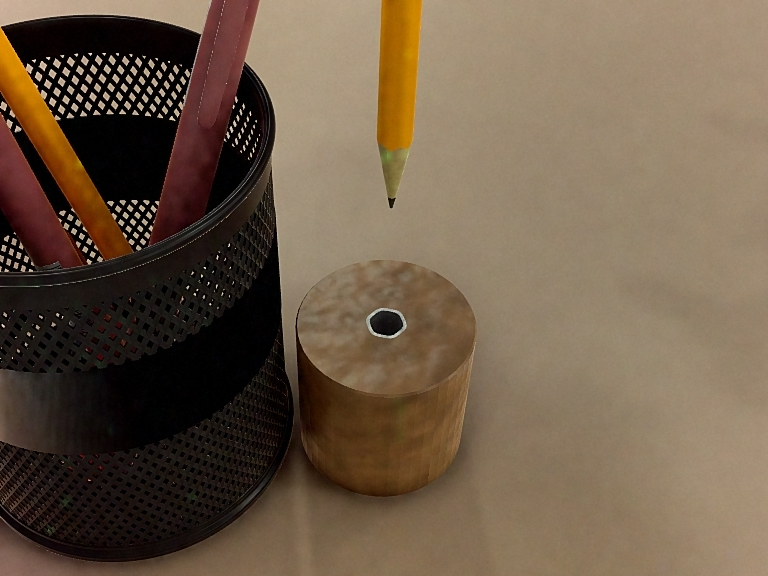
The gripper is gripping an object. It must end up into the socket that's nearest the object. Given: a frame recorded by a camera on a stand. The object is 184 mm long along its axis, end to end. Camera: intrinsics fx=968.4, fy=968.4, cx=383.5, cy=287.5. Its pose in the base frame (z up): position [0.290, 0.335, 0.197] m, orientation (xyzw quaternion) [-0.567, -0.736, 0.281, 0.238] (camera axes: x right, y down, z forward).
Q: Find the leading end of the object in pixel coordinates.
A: [391, 207]

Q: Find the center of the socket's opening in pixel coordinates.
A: [386, 322]

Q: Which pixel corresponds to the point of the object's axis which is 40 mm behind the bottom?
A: [399, 45]

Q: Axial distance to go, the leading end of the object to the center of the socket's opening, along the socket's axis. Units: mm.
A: 33.1 mm

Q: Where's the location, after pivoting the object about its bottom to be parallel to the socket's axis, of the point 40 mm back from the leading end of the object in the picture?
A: [399, 47]

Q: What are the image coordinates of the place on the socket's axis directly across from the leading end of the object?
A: [391, 220]

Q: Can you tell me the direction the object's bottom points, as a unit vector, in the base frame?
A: [0.02, 0.00, -1.00]

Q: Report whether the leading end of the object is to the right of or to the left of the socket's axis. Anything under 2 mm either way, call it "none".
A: none

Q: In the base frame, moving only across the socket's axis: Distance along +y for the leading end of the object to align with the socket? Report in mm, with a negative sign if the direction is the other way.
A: +1.1

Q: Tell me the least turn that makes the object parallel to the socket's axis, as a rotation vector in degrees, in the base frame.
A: [0, 1, 0]

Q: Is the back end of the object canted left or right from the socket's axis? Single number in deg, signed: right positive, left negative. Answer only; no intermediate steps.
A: 0

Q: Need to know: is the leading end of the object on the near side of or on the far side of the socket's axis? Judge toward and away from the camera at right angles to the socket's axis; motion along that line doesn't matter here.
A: Far side

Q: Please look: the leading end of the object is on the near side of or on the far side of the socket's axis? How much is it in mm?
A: Far side, 4.2 mm

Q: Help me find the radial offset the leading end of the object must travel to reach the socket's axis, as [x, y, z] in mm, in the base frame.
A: [4.1, 1.1, 0.0]

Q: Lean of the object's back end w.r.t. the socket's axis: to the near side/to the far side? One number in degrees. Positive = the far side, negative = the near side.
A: +1

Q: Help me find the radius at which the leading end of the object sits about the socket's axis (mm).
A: 4.2 mm
